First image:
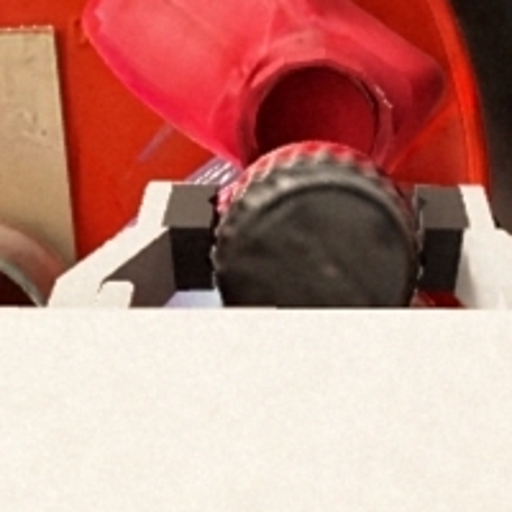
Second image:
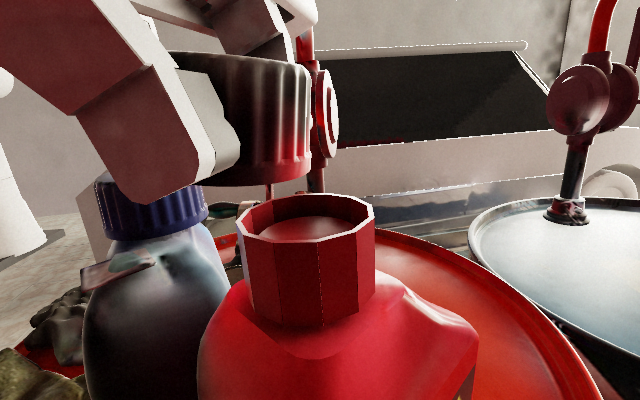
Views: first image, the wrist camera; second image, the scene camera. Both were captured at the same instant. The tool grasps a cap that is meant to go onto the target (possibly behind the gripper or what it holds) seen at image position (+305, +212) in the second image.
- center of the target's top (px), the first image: (315, 137)
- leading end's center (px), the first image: (316, 238)
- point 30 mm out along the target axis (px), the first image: (317, 170)
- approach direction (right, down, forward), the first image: [-0.05, -0.25, 0.97]
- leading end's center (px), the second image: (231, 163)
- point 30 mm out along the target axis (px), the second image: (296, 101)
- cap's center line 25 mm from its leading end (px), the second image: (229, 67)
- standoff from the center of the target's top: 14.7 mm
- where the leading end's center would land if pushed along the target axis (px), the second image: (239, 212)
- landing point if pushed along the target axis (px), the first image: (315, 218)

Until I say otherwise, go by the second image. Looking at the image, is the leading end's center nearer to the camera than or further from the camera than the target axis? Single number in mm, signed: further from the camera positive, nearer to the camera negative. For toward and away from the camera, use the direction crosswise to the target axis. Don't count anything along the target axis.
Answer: 7.9

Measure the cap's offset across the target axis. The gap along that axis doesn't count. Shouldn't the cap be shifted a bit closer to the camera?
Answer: Yes

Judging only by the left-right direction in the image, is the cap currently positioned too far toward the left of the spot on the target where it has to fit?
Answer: Yes

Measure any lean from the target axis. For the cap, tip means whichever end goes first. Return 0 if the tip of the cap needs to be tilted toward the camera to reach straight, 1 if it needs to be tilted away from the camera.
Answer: 0

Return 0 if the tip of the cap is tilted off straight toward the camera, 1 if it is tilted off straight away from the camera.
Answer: 1

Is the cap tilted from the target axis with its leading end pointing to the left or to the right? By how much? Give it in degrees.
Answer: left, 7.3 degrees

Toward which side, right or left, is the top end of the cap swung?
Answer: right
